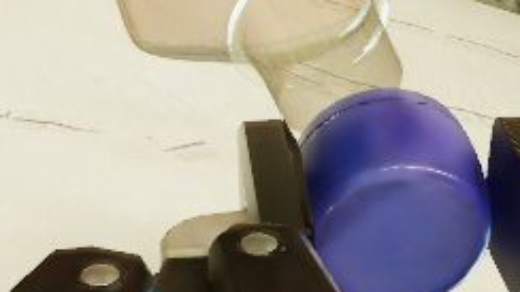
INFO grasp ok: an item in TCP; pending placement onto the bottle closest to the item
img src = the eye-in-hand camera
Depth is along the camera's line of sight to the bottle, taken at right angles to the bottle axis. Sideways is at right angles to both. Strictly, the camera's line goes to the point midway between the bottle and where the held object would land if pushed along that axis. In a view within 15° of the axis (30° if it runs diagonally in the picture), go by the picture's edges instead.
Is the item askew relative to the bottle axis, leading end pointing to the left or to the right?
Right

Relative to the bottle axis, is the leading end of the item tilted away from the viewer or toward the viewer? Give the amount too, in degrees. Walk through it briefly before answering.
Leading end at (379, 162)
20 mm back along its center line: (397, 237)
If it were straight, that would be at (424, 252)
The difference has a component of 20.1 px toward the viewer
At about 3.7 px/mm, that's 20.1 / 3.7 = 5.4 mm
Its rear end leans asin(5.4 / 20) = 16° that way, so its leading end points away from the viewer
=> 16 degrees away

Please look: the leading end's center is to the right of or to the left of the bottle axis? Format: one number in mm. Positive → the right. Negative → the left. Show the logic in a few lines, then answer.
Leading end at (379, 162), bottle at (341, 89)
Gap along the axis ≈ 18.4 mm
Pushed straight on, it lands at (342, 89)
Its miss has a component of 0.8 px to the right
Scale that way ≈ 5.69 px/mm
Offset = 0.8 / 5.69 = 0.1 mm
=> +0.1
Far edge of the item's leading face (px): (407, 226)
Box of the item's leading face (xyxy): [289, 85, 468, 232]
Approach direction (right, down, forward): [-0.28, -0.72, 0.63]
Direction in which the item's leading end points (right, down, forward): [-0.06, -0.60, 0.80]
